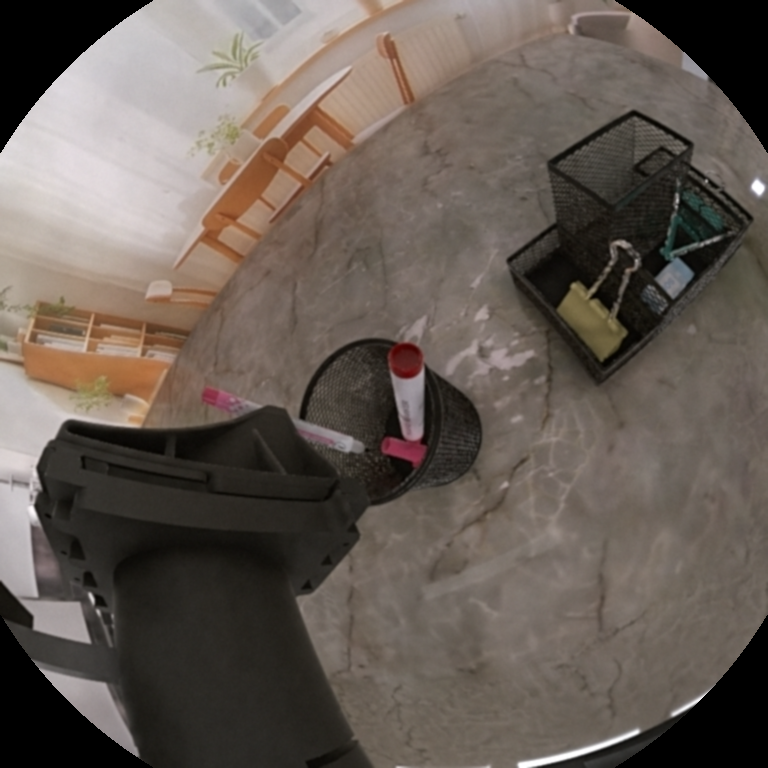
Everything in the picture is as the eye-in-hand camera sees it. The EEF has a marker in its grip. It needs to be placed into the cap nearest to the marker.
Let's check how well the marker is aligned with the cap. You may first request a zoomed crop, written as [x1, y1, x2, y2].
[320, 410, 420, 510]
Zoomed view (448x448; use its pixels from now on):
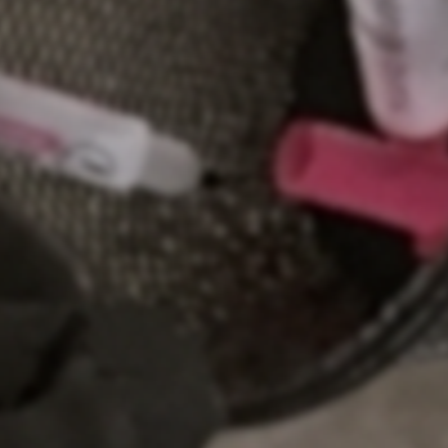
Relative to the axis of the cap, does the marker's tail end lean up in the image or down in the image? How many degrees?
1° up
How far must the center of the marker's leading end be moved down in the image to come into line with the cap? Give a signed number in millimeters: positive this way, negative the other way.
-6.5
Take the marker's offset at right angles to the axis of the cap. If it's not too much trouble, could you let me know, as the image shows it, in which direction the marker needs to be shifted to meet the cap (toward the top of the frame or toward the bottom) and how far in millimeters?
Toward the top of the frame, 6.5 mm
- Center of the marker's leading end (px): [227, 183]
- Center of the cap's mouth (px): [295, 155]
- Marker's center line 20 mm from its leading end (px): [100, 145]
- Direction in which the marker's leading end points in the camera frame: [0.84, 0.35, 0.41]
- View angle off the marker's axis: 64°
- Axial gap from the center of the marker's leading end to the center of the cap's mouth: 9.4 mm
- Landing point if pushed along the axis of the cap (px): [283, 198]
